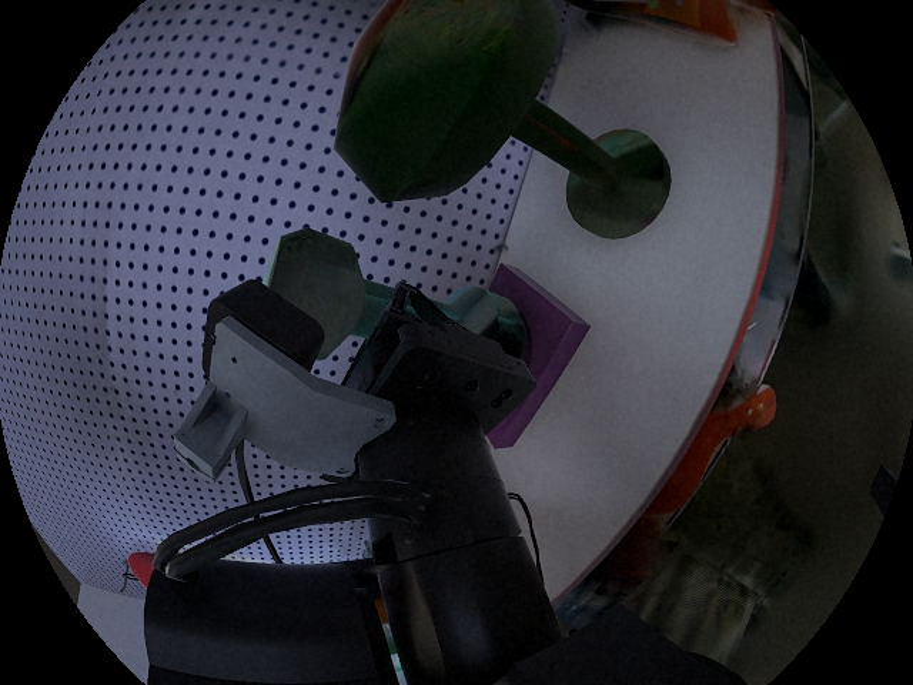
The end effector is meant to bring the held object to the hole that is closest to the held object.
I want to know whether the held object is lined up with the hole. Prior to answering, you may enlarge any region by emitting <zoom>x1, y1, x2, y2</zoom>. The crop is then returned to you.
<zoom>220, 220, 600, 600</zoom>
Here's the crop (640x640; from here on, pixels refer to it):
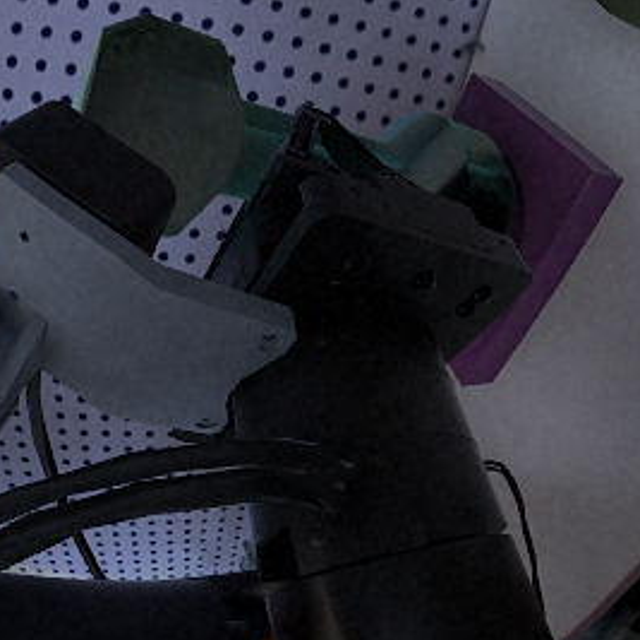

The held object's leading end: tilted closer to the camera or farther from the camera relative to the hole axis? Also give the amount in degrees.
Farther, 9°

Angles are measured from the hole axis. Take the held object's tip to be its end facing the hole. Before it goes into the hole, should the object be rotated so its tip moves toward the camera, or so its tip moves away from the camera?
It should be rotated so its tip moves toward the camera.
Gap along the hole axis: 5.8 mm

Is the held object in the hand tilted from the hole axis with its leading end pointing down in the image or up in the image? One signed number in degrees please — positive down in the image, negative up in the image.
5

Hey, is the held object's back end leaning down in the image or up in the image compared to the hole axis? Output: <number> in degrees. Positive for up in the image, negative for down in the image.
5
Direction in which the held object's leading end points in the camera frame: [0.75, 0.17, 0.64]
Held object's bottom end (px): [464, 206]
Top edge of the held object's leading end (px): [475, 143]
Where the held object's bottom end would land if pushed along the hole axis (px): [473, 207]
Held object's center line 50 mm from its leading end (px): [389, 187]
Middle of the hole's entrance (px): [471, 219]
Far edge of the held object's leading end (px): [421, 201]
